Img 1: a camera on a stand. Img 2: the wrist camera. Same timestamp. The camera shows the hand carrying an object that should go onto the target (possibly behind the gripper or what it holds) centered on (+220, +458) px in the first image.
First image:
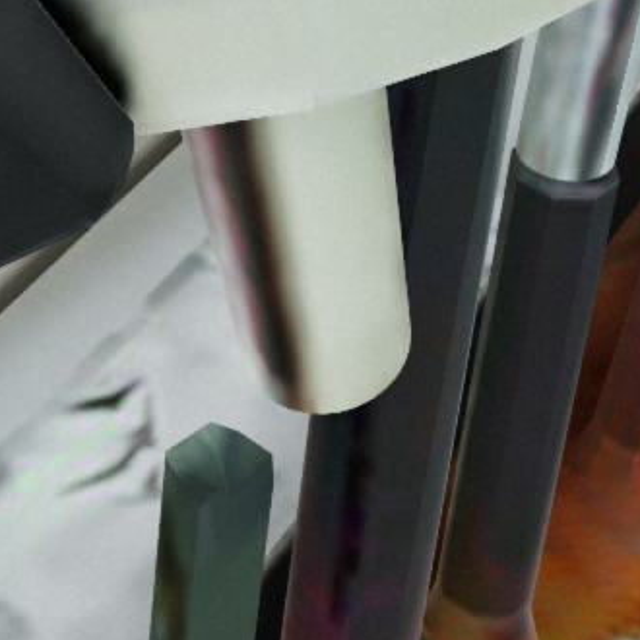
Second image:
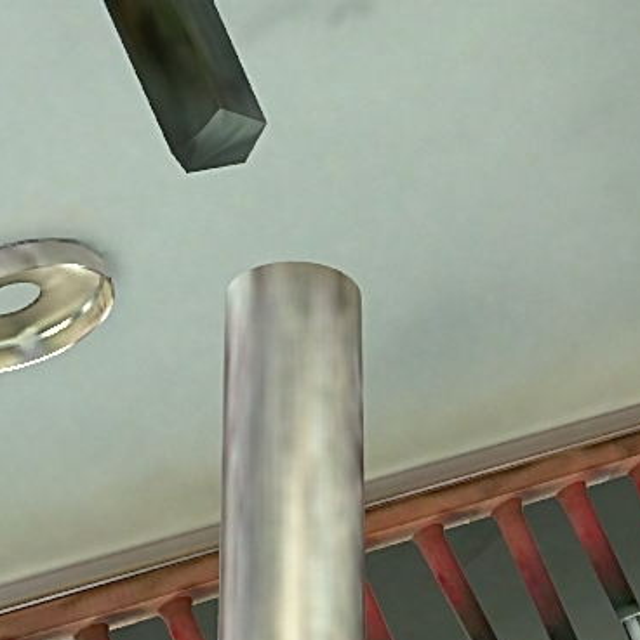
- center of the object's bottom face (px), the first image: (324,338)
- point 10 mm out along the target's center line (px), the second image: (263,247)
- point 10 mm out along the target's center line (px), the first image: (230,361)
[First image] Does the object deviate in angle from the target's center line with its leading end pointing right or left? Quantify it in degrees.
10.4 degrees right
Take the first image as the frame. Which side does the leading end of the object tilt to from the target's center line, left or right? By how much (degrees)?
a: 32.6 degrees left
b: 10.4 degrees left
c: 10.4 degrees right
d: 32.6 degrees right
c
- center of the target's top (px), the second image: (223,148)
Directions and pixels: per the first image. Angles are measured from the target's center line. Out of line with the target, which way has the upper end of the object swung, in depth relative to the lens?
Toward the lens
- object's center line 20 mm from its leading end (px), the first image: (294,172)
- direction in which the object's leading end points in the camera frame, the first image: [0.17, 0.37, 0.91]
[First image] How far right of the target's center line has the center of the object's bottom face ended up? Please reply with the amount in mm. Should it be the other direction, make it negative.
7
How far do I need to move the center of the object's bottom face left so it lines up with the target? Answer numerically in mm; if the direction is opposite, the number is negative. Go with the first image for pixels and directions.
7
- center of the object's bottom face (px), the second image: (293,300)
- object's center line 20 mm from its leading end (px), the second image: (292,503)
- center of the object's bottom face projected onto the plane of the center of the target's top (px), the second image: (244,179)
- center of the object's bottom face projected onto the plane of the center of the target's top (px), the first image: (305,463)
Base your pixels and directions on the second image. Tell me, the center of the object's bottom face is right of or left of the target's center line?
right
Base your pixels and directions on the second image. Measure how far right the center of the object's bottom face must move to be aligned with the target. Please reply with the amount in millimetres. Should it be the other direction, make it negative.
-1
